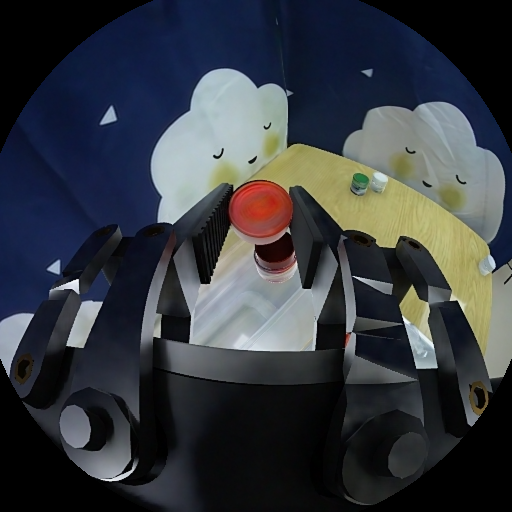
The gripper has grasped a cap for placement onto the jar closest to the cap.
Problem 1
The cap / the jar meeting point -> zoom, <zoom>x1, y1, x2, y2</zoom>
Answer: <zoom>190, 170, 330, 310</zoom>
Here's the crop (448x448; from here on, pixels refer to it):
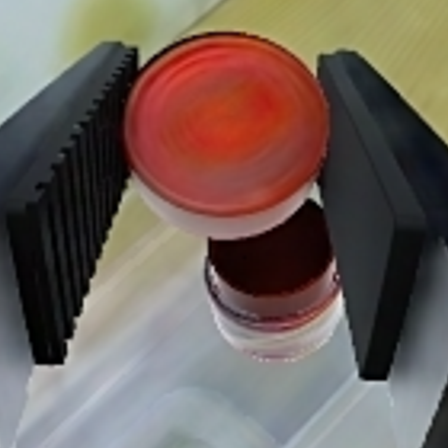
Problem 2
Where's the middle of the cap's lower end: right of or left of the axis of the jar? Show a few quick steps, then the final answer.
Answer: Lower end at (224, 146), jar at (271, 240)
Gap along the axis ≈ 31.1 mm
Pushed straight on, it lands at (242, 243)
Its miss has a component of 29.2 px left
Scale that way ≈ 4.67 px/mm
Offset = 29.2 / 4.67 = 6.3 mm
=> Left
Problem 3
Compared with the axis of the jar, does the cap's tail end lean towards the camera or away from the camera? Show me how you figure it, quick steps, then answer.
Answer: If it were straight, the cap would be seen about 43° from end-on
It's seen about 25° from end-on
Its tail end leans 43 - 25 = 18° towards the camera, so its lower end points away from the camera
=> Towards
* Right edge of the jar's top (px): (336, 231)
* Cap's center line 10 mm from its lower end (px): (224, 120)
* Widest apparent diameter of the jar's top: 130 px
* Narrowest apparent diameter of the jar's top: 109 px
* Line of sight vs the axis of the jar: 33°
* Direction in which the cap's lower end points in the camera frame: [0.02, 0.22, 0.97]
